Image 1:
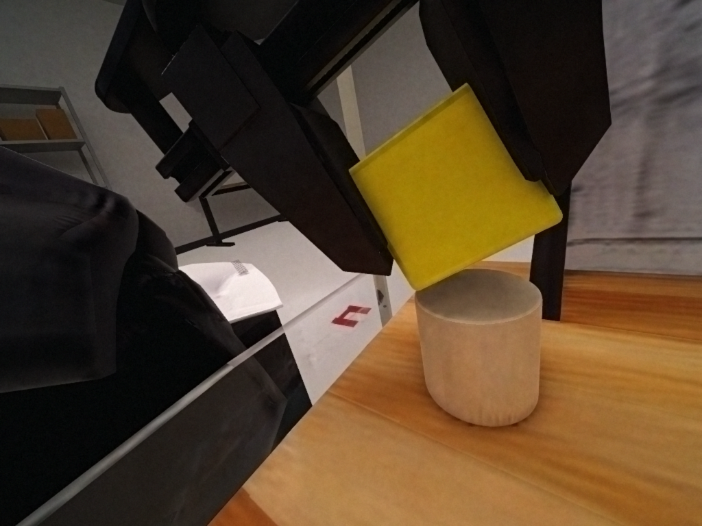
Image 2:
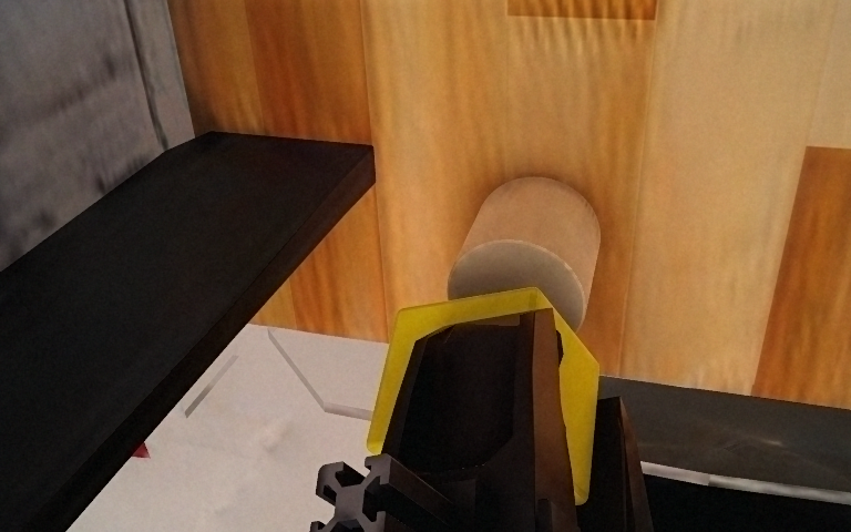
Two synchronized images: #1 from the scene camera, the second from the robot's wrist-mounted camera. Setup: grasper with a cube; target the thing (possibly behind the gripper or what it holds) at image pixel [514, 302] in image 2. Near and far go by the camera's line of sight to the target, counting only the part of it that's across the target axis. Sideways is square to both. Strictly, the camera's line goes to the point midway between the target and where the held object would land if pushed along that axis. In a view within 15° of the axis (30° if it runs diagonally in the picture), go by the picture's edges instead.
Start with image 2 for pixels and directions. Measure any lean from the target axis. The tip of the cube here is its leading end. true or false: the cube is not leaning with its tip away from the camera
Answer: true
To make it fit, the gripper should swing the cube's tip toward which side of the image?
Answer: Right
